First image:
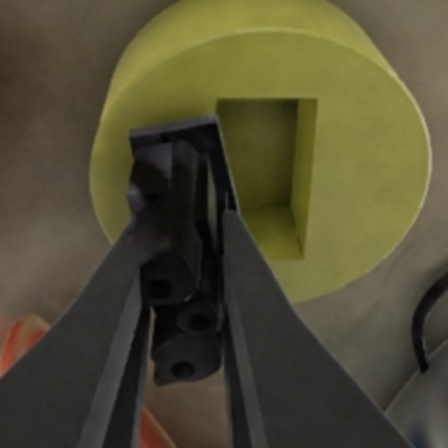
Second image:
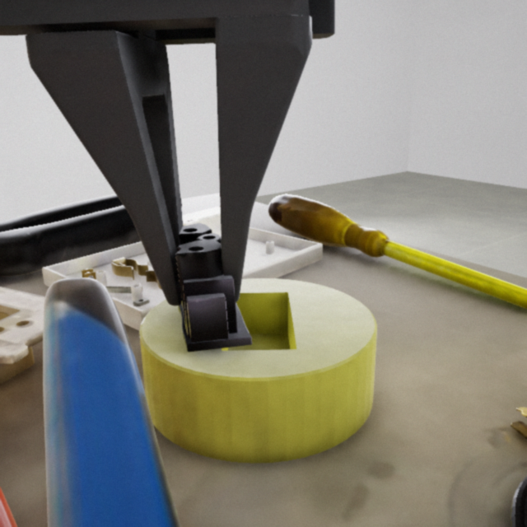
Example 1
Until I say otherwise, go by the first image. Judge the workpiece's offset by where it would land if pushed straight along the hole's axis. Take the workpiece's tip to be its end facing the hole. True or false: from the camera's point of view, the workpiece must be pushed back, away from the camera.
False

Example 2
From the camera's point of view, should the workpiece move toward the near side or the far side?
Toward the near side.

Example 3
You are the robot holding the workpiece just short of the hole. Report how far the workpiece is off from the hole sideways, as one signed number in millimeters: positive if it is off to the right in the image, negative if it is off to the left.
-15.1 mm

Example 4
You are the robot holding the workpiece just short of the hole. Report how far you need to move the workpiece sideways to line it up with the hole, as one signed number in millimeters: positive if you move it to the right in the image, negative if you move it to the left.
+15.1 mm

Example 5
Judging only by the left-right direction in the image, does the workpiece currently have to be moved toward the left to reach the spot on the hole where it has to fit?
No

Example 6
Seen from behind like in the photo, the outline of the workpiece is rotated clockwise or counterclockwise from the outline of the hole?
counterclockwise

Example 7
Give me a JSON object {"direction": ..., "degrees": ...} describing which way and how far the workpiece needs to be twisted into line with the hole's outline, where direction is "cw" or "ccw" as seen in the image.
{"direction": "cw", "degrees": 12}

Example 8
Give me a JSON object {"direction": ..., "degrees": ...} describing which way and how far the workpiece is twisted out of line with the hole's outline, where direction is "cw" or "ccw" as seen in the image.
{"direction": "ccw", "degrees": 12}

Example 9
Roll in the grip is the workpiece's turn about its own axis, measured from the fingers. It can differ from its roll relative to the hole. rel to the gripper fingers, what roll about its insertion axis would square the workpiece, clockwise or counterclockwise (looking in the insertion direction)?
clockwise

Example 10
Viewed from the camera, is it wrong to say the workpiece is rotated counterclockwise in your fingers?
No

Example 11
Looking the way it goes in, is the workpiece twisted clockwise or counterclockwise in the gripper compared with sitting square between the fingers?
It's twisted counterclockwise in the gripper.
